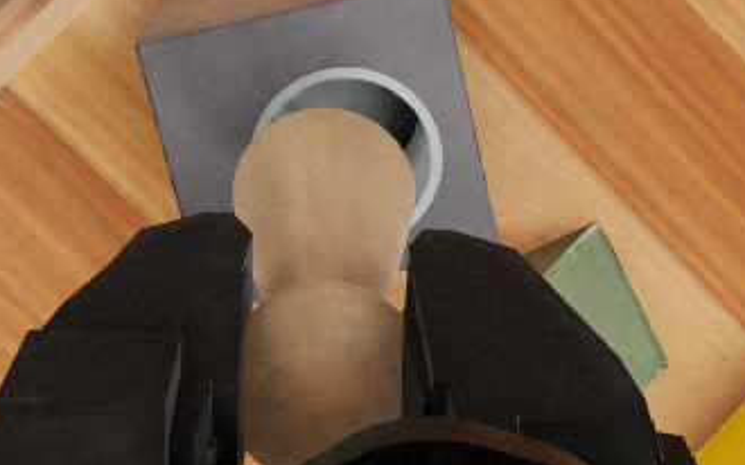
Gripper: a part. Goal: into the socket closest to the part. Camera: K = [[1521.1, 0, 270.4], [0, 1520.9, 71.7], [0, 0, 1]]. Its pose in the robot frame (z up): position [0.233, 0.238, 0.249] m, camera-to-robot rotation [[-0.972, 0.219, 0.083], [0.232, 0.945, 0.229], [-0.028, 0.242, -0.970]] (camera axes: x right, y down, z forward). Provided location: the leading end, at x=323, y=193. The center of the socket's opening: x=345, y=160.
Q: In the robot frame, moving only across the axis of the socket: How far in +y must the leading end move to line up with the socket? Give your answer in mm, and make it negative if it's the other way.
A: 3.0
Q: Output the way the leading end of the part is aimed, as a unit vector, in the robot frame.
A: [-0.01, -0.05, -1.00]
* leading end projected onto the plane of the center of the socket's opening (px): x=323, y=145
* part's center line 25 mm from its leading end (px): x=324, y=273
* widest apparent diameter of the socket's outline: 171 px
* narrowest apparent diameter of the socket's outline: 162 px
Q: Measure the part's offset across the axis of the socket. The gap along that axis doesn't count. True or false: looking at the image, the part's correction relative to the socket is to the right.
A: True
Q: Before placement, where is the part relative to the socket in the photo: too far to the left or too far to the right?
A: It's too far to the left.
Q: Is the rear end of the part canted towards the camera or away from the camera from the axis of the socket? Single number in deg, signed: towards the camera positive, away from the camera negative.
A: -3
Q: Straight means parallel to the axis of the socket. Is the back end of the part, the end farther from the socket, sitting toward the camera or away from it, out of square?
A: Away from it
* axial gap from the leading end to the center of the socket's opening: 21.7 mm
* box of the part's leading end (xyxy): [233, 107, 414, 276]
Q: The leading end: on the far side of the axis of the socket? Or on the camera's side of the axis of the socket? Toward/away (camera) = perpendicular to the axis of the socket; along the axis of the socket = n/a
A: camera's side
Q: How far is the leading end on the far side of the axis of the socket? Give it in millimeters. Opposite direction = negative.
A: -2.4
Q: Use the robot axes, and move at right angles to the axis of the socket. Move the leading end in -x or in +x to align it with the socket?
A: -x
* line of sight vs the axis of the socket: 17°
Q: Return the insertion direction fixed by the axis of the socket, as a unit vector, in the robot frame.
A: [0.00, 0.00, -1.00]
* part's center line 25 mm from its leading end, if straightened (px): x=324, y=263
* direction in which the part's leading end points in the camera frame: [0.03, -0.29, 0.96]
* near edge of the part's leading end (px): x=320, y=107
